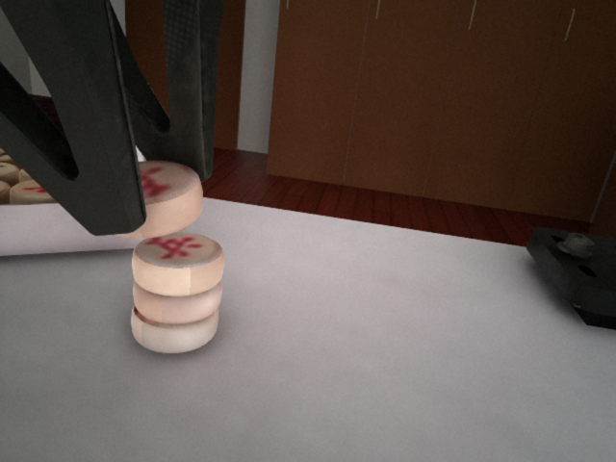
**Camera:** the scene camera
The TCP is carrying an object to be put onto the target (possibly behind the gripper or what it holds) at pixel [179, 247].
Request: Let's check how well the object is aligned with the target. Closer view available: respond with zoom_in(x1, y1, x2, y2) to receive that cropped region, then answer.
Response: zoom_in(0, 90, 310, 400)
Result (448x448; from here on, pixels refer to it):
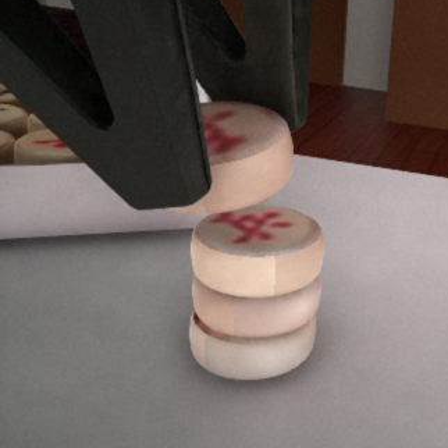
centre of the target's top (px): [259, 226]
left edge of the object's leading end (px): [141, 186]
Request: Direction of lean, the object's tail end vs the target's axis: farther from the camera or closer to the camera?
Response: closer
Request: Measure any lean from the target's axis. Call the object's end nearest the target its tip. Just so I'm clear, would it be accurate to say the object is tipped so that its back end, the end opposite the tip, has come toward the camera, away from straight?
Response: Yes
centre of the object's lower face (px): [219, 178]
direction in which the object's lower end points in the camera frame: [-0.02, 0.85, 0.53]
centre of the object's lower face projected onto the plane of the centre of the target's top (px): [220, 254]
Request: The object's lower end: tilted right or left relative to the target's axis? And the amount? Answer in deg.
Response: 7.4° right
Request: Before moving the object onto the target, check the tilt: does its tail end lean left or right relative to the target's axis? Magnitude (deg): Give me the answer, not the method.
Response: 7.4° left
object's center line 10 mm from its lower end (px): [210, 128]
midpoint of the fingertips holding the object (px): [231, 163]
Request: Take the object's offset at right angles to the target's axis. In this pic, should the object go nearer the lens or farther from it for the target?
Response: Farther
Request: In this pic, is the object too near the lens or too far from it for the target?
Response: Too near
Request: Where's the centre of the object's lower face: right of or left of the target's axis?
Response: left
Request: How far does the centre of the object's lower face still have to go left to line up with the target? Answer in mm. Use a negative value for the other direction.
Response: -7
